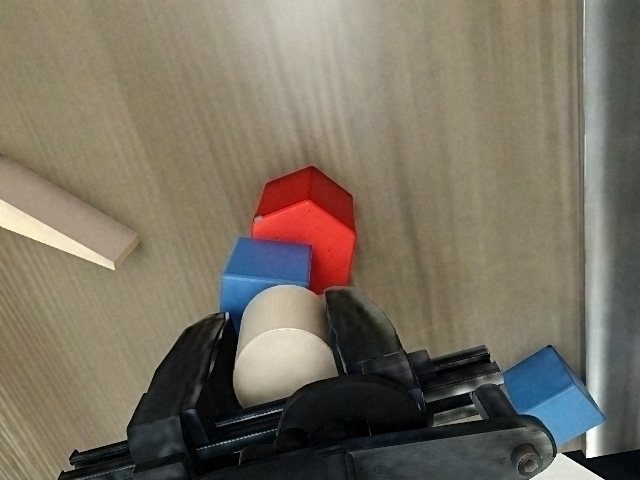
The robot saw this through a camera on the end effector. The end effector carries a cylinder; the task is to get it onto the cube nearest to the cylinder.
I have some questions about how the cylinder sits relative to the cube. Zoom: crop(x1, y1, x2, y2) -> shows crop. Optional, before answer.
crop(200, 260, 420, 480)
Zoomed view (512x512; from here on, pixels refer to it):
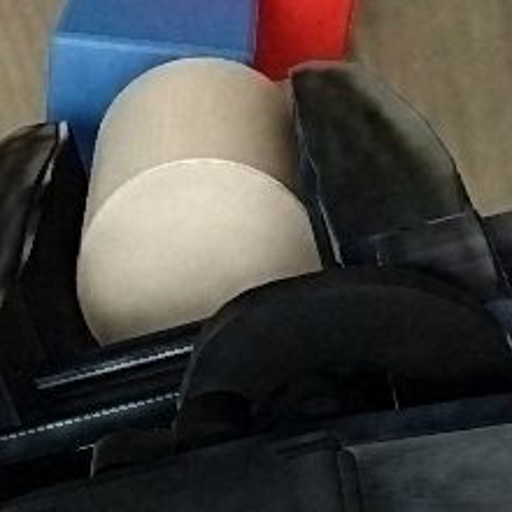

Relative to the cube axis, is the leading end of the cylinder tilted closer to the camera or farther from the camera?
Farther

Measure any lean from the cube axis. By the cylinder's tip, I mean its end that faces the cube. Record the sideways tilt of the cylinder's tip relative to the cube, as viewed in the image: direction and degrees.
Left, 4°

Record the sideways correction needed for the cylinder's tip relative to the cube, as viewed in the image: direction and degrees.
Right, 4°

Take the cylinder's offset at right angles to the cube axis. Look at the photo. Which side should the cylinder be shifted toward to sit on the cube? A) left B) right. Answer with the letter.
A

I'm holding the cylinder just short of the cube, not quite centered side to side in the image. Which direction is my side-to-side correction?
Leftward.
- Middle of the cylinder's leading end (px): (200, 155)
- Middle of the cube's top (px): (142, 138)
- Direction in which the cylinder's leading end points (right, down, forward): [-0.06, -0.31, 0.95]
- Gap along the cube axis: 3 mm
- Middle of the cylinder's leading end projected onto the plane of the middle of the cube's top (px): (202, 142)
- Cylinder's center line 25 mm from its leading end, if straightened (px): (180, 281)
